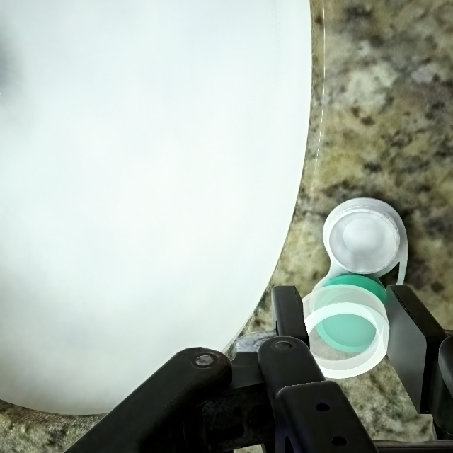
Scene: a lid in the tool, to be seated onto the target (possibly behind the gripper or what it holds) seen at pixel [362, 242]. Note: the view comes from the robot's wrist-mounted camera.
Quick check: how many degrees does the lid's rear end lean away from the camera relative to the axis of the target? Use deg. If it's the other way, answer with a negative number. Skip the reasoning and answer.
5
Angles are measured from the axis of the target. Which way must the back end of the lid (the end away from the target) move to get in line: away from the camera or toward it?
Toward it
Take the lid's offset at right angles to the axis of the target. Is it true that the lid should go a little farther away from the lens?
No
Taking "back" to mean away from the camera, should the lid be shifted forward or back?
forward
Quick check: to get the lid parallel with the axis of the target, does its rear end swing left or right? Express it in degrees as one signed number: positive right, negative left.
-17
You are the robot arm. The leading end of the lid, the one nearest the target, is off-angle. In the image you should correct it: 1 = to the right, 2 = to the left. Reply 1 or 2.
1
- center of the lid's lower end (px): (337, 325)
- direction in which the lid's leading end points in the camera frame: [0.01, -0.46, 0.89]
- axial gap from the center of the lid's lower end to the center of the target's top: 42.3 mm
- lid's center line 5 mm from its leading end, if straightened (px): (335, 333)
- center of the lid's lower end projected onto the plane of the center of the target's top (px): (349, 270)
